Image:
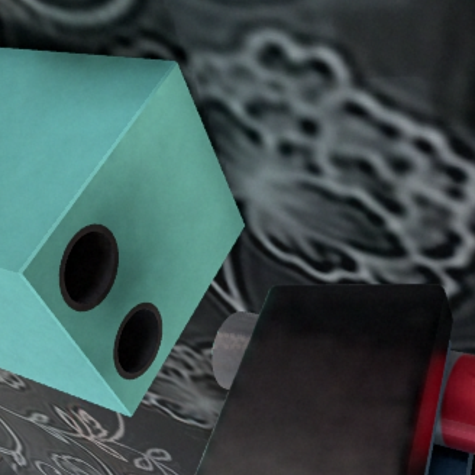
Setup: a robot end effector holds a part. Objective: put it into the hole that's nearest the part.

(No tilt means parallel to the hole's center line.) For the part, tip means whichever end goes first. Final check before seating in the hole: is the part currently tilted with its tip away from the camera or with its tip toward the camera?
It is tilted with its tip 6° away from the camera.

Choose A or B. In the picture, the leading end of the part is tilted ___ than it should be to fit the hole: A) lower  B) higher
A

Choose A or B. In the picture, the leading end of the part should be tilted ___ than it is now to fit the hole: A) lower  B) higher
B

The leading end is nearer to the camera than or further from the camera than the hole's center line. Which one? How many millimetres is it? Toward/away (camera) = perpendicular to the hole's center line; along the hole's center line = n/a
1.9 mm nearer

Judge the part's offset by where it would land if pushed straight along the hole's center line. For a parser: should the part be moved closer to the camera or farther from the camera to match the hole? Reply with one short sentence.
It should be moved farther from the camera.

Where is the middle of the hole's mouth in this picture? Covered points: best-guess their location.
(90, 268)

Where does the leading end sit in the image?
(231, 349)

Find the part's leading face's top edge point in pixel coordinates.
(240, 310)

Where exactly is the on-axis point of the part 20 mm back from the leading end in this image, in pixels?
(371, 380)

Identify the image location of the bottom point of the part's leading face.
(223, 388)

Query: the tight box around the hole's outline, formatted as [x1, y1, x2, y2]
[64, 231, 114, 304]

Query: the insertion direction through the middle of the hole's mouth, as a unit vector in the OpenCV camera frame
[-0.83, -0.19, 0.52]

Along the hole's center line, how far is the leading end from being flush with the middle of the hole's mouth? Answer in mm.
28.0 mm

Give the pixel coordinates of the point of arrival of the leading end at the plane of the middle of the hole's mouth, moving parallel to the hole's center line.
(71, 302)
